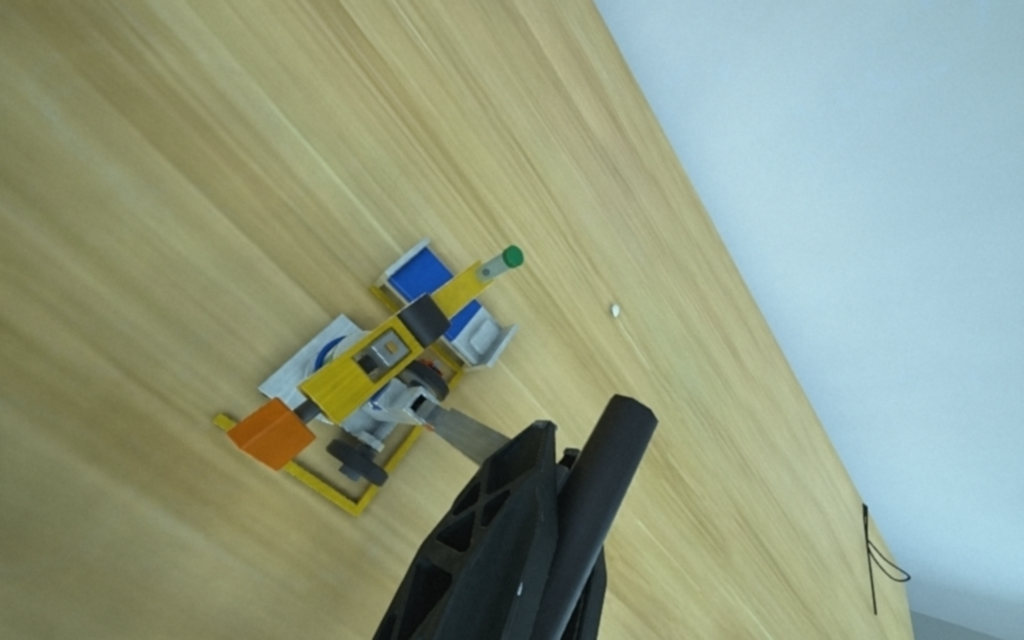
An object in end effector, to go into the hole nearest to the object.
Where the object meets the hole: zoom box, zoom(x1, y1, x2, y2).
zoom(370, 360, 470, 460)
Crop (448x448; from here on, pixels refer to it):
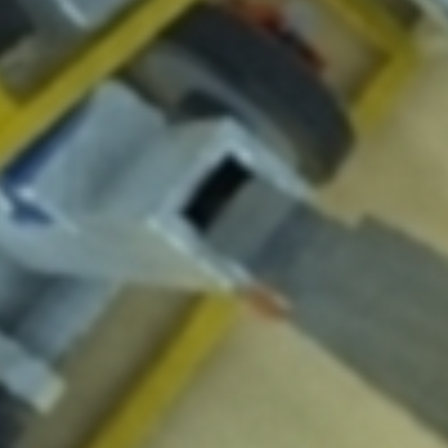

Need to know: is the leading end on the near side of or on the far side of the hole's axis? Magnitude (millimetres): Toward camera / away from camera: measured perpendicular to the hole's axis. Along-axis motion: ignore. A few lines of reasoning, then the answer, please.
Leading end at [245, 223], hole at [235, 205]
Gap along the axis ≈ 11.3 mm
Pushed straight in, it lands at [209, 222]
Its miss has a component of 24.8 px to the near side
Scale that way ≈ 8.18 px/mm
Offset = 24.8 / 8.18 = 3.0 mm
Answer: Near side, 3.0 mm

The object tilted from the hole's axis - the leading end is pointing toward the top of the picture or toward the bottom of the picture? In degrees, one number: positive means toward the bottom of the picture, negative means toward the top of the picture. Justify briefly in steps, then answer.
Leading end at [245, 223]
30 mm back along its center line: [363, 298]
If it were straight, that would be at [364, 225]
The difference has a component of 73.8 px toward the bottom of the picture
At about 11.02 px/mm, that's 73.8 / 11.02 = 6.7 mm
Its rear end leans asin(6.7 / 30) = 13° that way, so its leading end points toward the top of the picture
Answer: -13

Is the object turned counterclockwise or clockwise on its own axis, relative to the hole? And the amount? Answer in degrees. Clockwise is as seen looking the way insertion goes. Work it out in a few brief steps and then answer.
Across its leading end, its midline runs from [222, 250] to [267, 196]
Matched to the hole, that would run from [222, 250] to [267, 196]
So it's rolled about 0°
Answer: 0°

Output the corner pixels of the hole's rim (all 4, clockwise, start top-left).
[230, 143], [292, 196], [240, 267], [175, 215]

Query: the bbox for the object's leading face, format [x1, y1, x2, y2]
[200, 177, 288, 268]

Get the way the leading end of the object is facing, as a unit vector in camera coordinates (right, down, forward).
[-0.60, -0.01, 0.80]

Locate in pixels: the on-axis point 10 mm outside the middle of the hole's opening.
[268, 205]
